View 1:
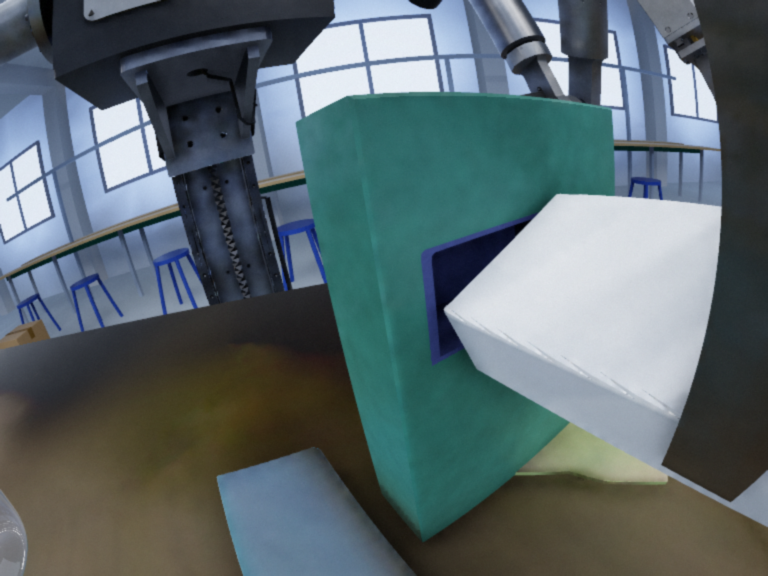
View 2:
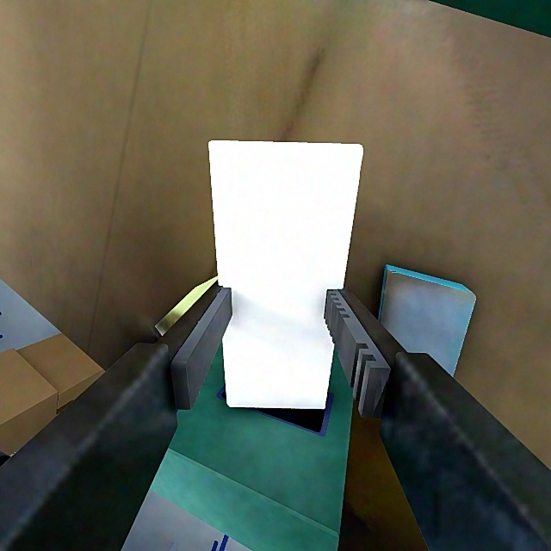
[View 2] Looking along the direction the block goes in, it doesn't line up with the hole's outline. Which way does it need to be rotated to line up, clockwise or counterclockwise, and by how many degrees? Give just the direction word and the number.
clockwise 22
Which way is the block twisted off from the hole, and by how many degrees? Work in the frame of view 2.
Counterclockwise, 22°
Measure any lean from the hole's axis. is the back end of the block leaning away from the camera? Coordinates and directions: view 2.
no
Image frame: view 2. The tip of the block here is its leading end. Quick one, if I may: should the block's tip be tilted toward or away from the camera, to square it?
Toward
